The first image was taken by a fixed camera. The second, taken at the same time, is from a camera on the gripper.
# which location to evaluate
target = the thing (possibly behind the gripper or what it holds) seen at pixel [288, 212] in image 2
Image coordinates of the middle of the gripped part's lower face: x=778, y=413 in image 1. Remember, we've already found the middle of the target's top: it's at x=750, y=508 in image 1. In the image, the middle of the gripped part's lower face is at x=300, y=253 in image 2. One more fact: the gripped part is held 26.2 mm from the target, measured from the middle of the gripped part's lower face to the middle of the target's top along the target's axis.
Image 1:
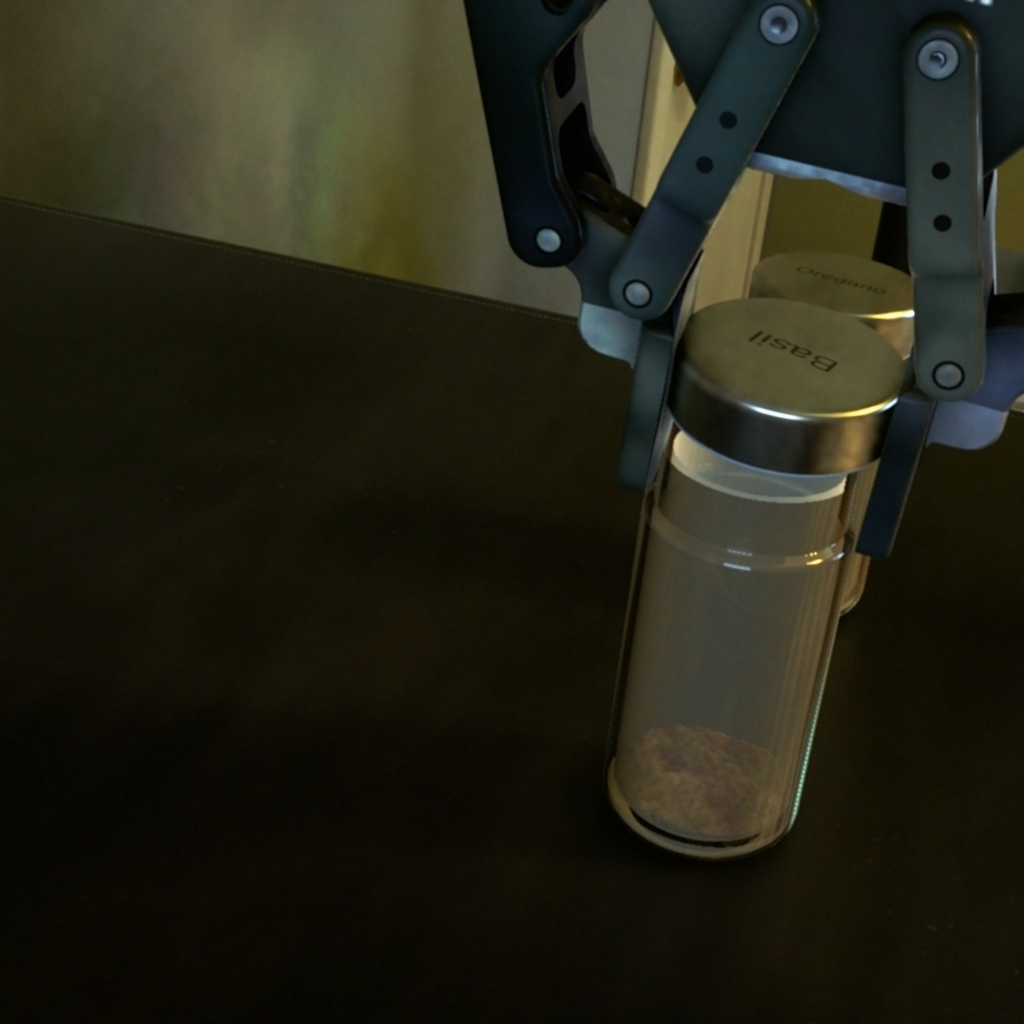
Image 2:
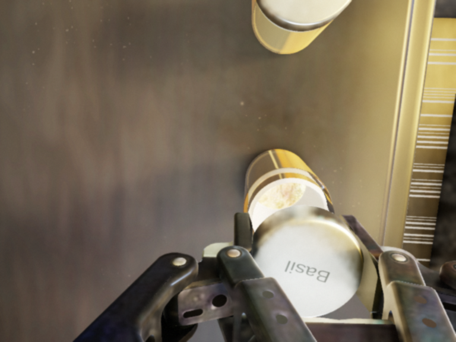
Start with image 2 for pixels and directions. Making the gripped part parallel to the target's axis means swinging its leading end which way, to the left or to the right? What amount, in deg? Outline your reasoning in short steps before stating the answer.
Leading end at x=300, y=253
10 mm back along its center line: x=305, y=266
If it were straight, that would be at x=304, y=263
The difference has a component of 0.1 px to the right
At about 2.56 px/mm, that's 0.1 / 2.56 = 0.0 mm
Its tail end leans asin(0.0 / 10) = 0° that way
Final answer: 0°
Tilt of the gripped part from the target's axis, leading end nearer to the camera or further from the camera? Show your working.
If it were straight, the gripped part would be seen about 25° from end-on
It's seen about 32° from end-on
Its tail end leans 32 - 25 = 7° further from the camera, so its leading end points nearer to the camera
Final answer: nearer
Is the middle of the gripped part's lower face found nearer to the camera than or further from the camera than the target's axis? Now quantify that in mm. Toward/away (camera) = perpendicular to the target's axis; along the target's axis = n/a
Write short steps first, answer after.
Image 2: leading end at x=300, y=253, target at x=288, y=212
Image 1: leading end at x=778, y=413, target at x=750, y=508
Let g be the gap along the axis, d the offset away from image 2's camera, and s the offset to the right in image 2
s ≈ -0.5 mm
In image 2 it looks 17.8 mm out along the axis: 0.32 g + 0.95 d = 17.8
In image 1 it looks 18.8 mm out along the axis: 0.89 g - 0.44 d + 0.12 s = 18.8
Solving: g = 26.1 mm, d = 9.9 mm
Final answer: 9.9 mm further
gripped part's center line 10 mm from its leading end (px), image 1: x=788, y=369
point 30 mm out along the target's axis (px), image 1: x=774, y=374
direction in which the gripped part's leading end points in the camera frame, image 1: [-0.10, 0.81, 0.58]
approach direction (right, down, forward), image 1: [-0.09, 0.87, 0.48]
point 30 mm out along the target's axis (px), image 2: x=295, y=234
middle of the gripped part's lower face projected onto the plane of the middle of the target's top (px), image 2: x=293, y=230
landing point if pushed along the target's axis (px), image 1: x=757, y=532
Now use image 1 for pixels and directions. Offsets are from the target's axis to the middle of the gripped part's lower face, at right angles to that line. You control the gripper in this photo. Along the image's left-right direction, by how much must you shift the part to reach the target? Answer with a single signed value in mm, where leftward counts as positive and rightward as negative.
+2.1 mm
